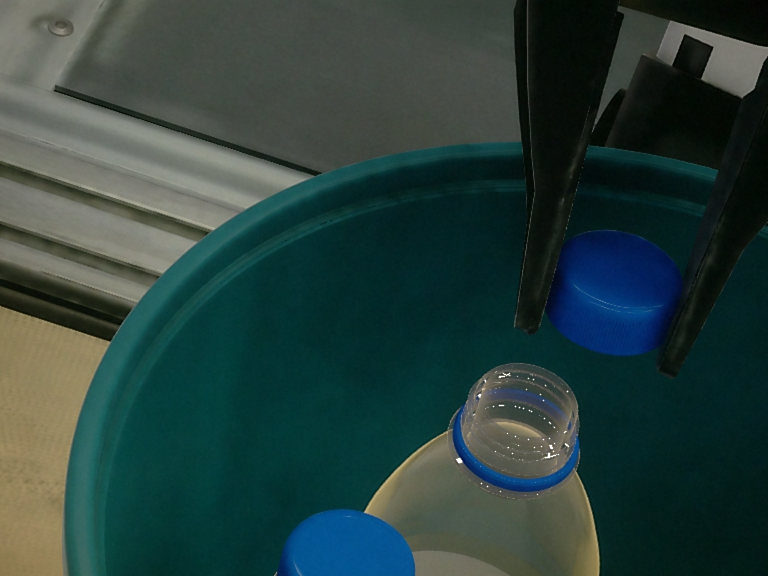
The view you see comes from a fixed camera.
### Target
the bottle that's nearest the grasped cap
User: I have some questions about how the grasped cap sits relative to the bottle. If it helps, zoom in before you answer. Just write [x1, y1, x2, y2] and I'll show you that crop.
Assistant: [340, 160, 720, 540]
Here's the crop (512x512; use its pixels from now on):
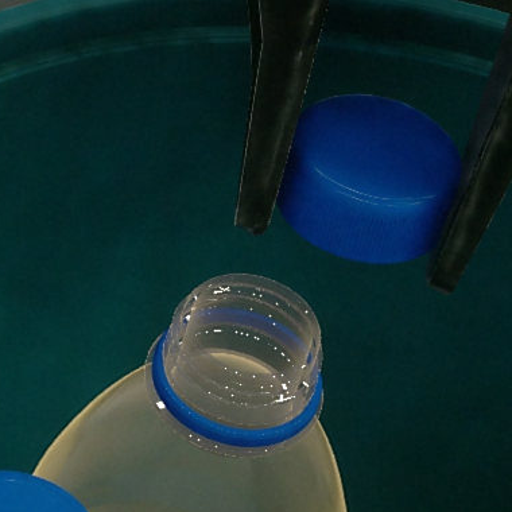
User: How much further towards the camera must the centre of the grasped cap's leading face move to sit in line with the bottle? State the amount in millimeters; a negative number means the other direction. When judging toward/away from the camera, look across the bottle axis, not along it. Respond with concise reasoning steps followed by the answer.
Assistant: Leading end at (361, 202), bottle at (252, 325)
Gap along the axis ≈ 27.8 mm
Pushed straight on, it lands at (324, 311)
Its miss has a component of 36.0 px farther from the camera
Scale that way ≈ 4.1 px/mm
Offset = 36.0 / 4.1 = 8.8 mm
So: 8.8
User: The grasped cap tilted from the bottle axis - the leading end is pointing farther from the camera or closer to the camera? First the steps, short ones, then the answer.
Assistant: If it were straight, the grasped cap would be seen about 46° from end-on
It's seen about 50° from end-on
Its rear end leans 50 - 46 = 4° farther from the camera, so its leading end points closer to the camera
So: Closer
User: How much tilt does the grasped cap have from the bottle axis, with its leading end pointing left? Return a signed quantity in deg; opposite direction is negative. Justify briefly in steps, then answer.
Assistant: Leading end at (361, 202)
10 mm back along its center line: (374, 159)
If it were straight, that would be at (374, 162)
The difference has a component of 1.6 px left
At about 5.95 px/mm, that's 1.6 / 5.95 = 0.3 mm
Its rear end leans asin(0.3 / 10) = 2° that way, so its leading end points right
So: -2
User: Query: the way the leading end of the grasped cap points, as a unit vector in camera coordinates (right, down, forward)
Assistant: [-0.16, 0.74, 0.65]
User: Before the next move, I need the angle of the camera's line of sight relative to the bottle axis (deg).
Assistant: 44 degrees
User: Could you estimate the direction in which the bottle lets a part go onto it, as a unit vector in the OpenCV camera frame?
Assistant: [-0.17, 0.69, 0.70]
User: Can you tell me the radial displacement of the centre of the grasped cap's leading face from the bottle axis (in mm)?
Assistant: 14.3 mm
